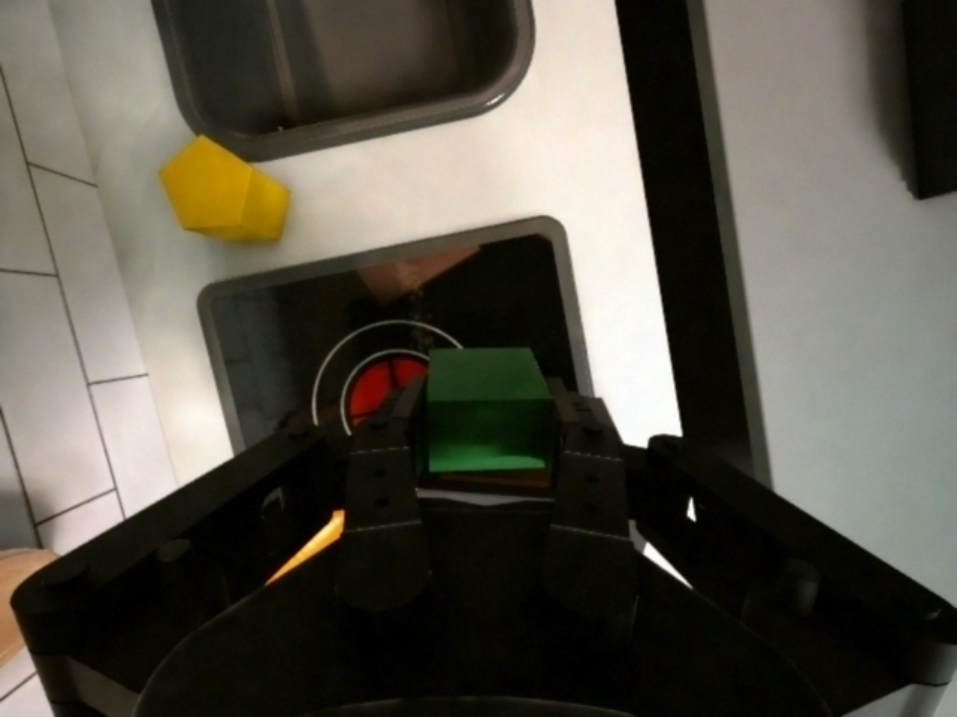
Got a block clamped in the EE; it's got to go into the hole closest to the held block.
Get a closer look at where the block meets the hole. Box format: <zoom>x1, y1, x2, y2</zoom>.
<zoom>320, 280, 640, 600</zoom>
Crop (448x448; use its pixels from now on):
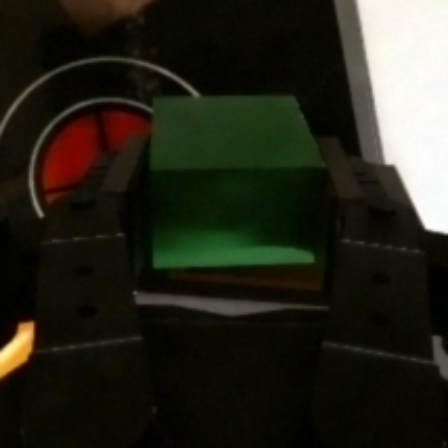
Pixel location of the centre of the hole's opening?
x=262, y=229
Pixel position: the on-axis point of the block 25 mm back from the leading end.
x=230, y=131
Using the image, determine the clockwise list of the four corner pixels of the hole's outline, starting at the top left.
x=191, y=184, x=328, y=195, x=350, y=285, x=179, y=271
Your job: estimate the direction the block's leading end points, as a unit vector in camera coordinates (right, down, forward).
[-0.02, 0.91, 0.42]
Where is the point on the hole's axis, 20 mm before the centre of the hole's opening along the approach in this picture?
x=270, y=162
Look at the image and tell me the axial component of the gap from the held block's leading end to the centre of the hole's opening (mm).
5 mm
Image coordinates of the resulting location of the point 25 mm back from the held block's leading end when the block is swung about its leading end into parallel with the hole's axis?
x=236, y=129
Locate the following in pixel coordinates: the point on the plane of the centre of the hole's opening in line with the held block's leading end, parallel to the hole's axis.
x=226, y=234
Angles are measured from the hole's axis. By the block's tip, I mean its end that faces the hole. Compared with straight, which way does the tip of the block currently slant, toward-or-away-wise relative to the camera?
Away from the camera
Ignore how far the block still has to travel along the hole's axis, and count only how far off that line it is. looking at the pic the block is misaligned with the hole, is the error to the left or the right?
to the left
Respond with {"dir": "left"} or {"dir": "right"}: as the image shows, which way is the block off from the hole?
{"dir": "left"}
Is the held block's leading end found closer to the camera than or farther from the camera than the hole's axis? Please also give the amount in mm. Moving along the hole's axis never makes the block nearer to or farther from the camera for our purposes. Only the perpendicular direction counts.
closer, 4 mm
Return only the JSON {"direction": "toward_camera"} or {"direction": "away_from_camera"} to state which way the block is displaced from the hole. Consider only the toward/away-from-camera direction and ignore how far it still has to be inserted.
{"direction": "toward_camera"}
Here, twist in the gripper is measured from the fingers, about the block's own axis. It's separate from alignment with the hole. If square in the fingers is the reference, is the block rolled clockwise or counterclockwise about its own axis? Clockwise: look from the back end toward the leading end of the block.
counterclockwise
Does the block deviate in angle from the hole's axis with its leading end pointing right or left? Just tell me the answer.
right
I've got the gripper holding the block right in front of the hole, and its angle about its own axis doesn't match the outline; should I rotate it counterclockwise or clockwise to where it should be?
Rotate it 6° clockwise.
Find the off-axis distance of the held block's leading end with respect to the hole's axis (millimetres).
10 mm
